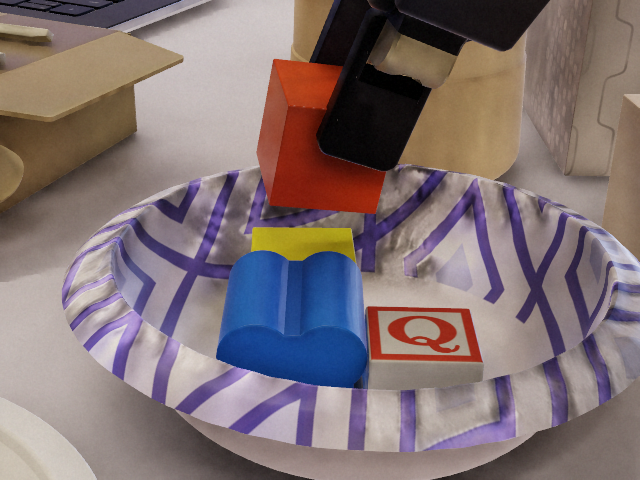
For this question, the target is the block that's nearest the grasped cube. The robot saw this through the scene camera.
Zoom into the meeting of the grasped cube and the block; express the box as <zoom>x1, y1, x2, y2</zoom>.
<zoom>190, 110, 400, 320</zoom>
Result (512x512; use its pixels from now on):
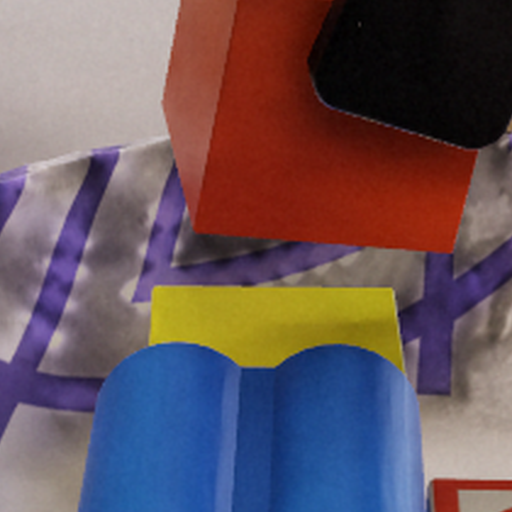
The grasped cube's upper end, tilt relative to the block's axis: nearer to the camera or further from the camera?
Nearer
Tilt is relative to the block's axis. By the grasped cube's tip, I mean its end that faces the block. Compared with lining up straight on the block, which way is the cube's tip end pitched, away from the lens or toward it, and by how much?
Away from the lens, 6°
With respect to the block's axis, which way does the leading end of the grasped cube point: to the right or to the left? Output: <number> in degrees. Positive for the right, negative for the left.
-10
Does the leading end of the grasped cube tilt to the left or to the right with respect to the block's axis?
Left
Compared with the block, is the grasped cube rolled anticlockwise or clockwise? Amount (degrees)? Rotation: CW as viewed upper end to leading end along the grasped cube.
Anticlockwise, 8 degrees
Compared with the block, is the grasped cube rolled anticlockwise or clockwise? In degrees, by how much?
Anticlockwise, 8 degrees
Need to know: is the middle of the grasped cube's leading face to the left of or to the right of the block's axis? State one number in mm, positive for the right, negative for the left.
3
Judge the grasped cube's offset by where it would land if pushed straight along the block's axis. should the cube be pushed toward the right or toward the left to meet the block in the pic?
toward the left
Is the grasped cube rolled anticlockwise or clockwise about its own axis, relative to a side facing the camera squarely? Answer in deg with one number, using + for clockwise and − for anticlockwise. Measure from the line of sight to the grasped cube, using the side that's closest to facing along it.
-15
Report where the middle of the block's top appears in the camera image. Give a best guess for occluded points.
(275, 338)
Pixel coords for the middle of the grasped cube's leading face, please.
(302, 177)
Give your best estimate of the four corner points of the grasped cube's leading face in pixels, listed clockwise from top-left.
(160, 104), (401, 126), (453, 255), (192, 234)
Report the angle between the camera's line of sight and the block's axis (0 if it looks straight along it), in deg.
64 degrees
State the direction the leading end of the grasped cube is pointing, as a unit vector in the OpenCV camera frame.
[-0.19, 0.84, 0.51]
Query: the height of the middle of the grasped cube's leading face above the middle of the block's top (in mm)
20 mm
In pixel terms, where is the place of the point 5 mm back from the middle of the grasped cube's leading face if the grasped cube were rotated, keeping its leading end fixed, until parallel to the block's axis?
(303, 136)
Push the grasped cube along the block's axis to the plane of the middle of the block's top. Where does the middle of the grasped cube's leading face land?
(299, 335)
